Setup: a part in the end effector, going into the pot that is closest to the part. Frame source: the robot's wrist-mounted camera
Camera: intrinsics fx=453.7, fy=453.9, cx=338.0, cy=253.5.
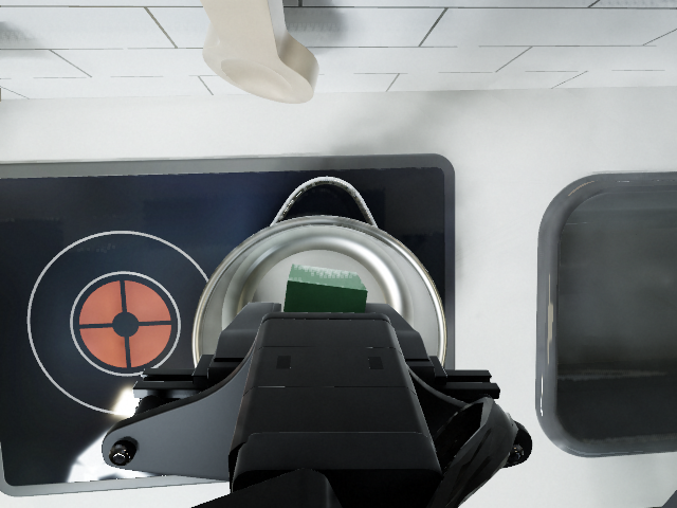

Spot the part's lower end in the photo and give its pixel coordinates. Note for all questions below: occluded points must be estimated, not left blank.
(318, 311)

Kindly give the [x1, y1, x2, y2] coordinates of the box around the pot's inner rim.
[198, 222, 441, 458]

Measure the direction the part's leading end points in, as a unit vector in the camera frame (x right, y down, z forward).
[-0.06, -0.12, 0.99]

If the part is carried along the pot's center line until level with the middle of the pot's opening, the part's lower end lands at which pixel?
(316, 297)

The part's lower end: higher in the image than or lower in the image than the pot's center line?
higher

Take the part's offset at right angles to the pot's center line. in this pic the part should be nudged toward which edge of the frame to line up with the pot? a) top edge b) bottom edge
b

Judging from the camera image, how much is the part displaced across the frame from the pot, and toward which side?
2.6 mm toward the left

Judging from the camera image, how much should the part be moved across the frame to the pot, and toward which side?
2.6 mm toward the right
